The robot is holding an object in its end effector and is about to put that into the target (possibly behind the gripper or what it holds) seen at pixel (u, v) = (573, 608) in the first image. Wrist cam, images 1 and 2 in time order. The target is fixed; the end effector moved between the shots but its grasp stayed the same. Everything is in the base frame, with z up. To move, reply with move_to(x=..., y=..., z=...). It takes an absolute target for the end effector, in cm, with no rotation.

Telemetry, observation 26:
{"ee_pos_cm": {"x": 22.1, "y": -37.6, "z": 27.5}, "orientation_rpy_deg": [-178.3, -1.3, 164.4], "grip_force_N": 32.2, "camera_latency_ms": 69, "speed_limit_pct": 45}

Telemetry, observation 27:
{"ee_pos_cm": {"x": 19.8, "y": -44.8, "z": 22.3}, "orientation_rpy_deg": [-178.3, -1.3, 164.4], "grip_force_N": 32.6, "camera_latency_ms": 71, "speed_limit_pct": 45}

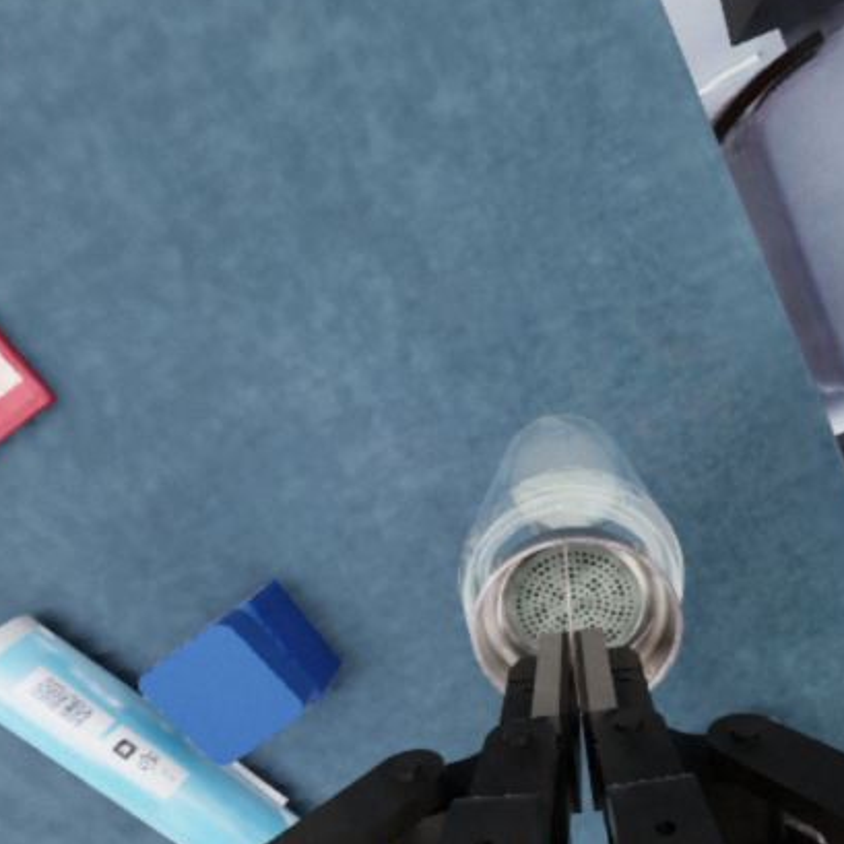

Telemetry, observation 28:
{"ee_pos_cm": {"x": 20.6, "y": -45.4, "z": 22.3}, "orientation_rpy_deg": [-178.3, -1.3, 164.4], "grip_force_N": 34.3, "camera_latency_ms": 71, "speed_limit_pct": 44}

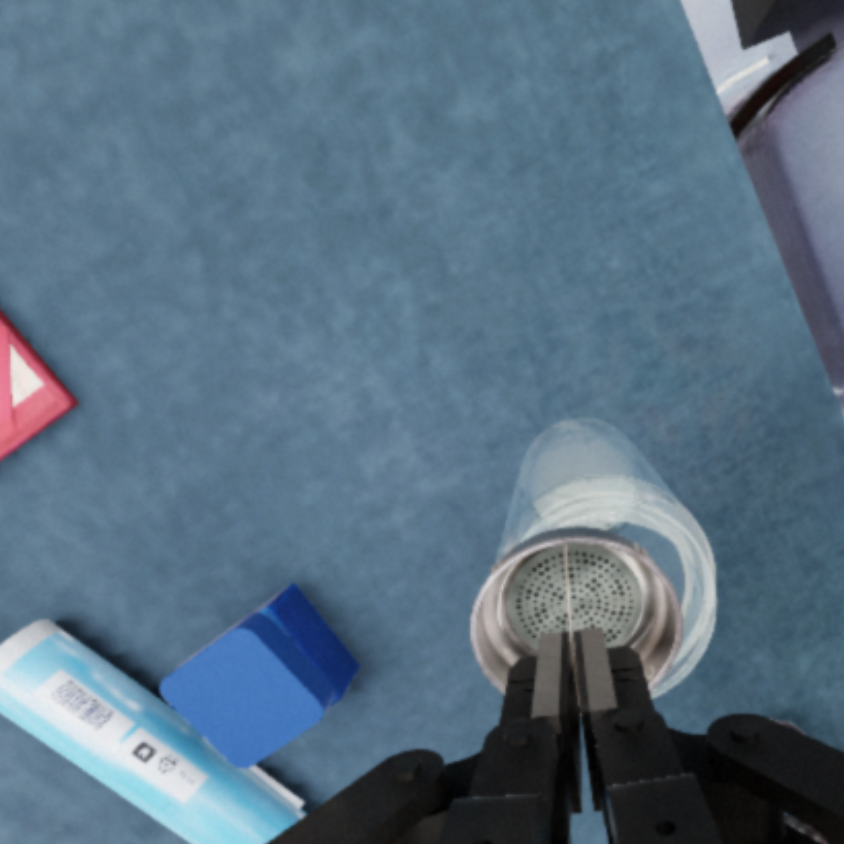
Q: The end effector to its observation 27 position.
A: move_to(x=19.8, y=-44.8, z=22.3)

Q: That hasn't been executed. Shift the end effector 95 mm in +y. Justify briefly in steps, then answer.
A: Now at {"x": 20.6, "y": -45.4, "z": 22.3}
Move by {"x": 0.0, "y": 9.5, "z": 0.0}
x: 20.6 + 0.0 = 20.6
y: -45.4 + 9.5 = -35.9
z: 22.3 + 0.0 = 22.3
Answer: move_to(x=20.6, y=-35.9, z=22.3)
